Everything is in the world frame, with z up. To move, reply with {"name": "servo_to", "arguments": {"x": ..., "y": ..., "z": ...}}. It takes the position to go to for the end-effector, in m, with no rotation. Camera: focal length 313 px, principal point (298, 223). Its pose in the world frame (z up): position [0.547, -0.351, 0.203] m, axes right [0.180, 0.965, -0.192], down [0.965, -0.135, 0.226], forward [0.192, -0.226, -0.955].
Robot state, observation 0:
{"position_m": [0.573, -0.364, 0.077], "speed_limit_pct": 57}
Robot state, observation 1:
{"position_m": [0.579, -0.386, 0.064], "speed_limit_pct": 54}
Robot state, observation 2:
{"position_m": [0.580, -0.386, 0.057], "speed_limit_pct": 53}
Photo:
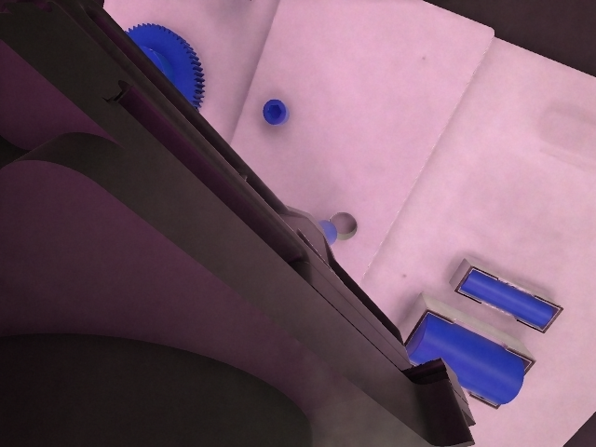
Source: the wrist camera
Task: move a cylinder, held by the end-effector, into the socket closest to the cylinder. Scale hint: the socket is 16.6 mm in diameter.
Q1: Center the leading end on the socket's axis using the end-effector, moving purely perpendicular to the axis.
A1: {"name": "servo_to", "arguments": {"x": 0.578, "y": -0.375, "z": 0.057}}
